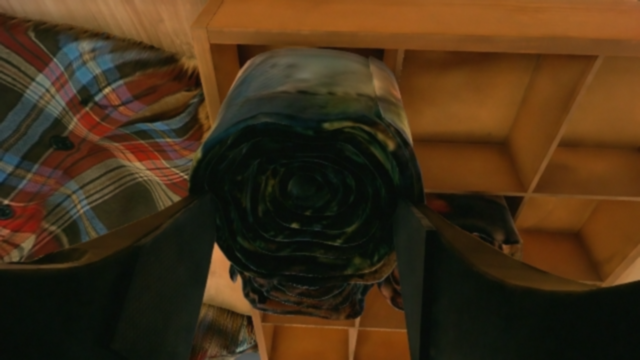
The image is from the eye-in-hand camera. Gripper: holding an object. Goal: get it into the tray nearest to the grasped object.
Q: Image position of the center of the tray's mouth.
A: [304, 124]
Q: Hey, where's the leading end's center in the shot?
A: [316, 128]
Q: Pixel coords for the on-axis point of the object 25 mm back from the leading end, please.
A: [313, 158]
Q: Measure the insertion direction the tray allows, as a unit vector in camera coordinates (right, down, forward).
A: [0.04, -0.68, 0.73]
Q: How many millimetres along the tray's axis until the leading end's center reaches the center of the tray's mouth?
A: 4 mm
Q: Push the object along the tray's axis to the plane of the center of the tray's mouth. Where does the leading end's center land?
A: [316, 123]
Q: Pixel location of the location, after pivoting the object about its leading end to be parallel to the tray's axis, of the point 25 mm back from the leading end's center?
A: [313, 162]
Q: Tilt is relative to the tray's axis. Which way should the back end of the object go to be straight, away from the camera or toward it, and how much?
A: Away from the camera, 4.5 degrees.
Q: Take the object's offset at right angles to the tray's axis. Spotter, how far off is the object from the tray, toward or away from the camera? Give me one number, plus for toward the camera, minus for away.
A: +2 mm
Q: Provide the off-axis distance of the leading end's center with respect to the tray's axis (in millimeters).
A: 6 mm
